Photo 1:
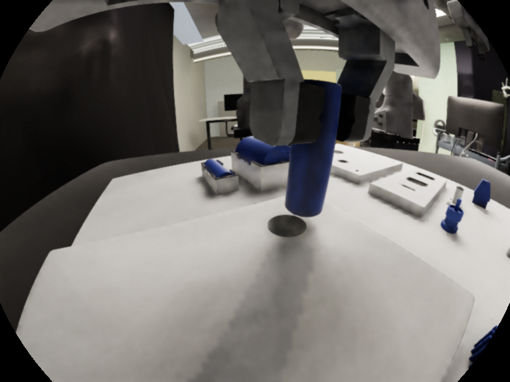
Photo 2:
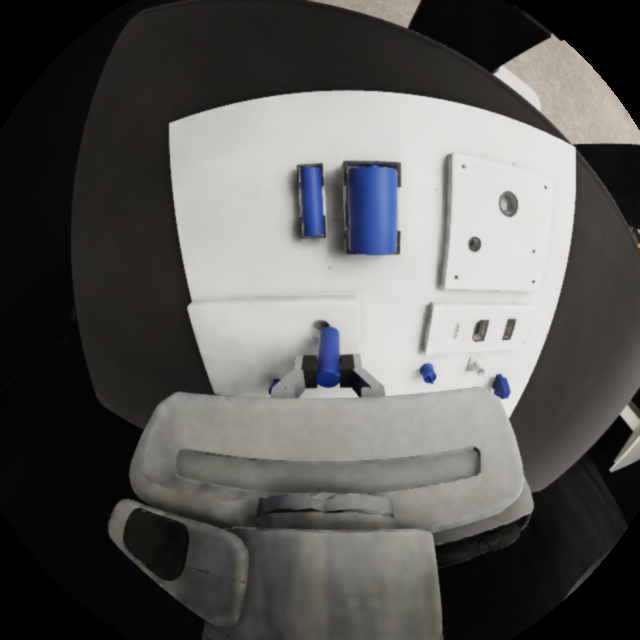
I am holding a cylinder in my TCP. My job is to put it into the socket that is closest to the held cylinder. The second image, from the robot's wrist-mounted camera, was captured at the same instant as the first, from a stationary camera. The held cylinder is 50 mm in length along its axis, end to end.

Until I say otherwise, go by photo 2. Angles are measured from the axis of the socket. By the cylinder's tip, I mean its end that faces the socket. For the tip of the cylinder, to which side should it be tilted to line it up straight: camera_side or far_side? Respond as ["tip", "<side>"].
["tip", "far_side"]
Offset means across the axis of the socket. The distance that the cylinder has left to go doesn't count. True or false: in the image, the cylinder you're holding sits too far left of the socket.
False
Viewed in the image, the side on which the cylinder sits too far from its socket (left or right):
Right
